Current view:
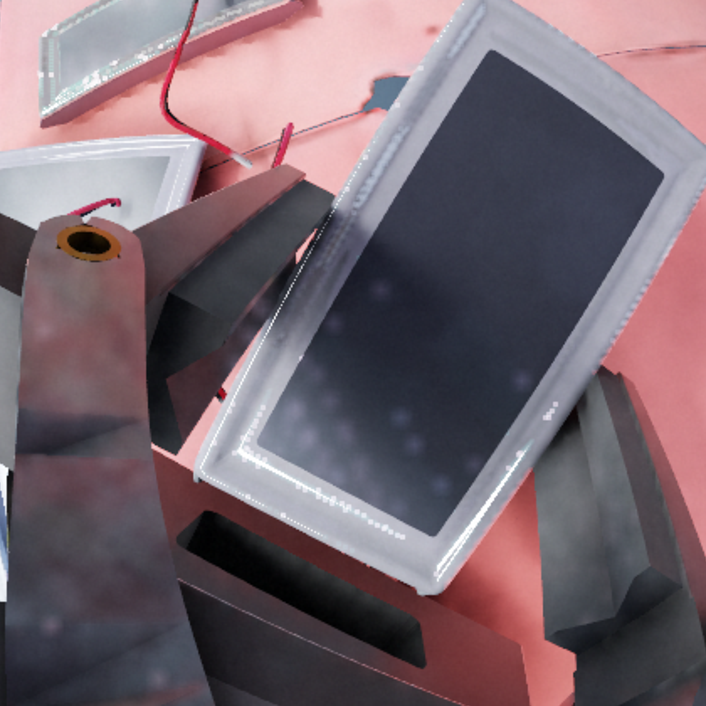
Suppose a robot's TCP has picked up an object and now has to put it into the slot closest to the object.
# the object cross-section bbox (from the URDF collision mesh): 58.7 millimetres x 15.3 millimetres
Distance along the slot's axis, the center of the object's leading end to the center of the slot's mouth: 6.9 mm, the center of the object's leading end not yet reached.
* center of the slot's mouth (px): (310, 588)
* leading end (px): (311, 539)
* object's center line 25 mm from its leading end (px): (371, 443)
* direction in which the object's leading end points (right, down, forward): [-0.50, 0.81, 0.33]
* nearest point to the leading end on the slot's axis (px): (325, 566)
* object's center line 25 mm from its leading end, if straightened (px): (371, 449)
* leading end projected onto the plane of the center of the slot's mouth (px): (297, 561)

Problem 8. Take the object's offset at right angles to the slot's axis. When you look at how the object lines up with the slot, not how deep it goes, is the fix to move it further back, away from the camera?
No

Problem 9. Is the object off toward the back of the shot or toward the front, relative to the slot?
Toward the back

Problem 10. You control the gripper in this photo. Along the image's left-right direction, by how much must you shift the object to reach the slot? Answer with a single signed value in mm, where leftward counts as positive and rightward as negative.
-5.6 mm

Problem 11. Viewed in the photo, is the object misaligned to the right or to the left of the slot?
Left

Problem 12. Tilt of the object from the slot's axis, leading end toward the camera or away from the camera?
toward

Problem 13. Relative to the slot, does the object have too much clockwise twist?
No.

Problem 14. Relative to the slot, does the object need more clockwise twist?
Yes.
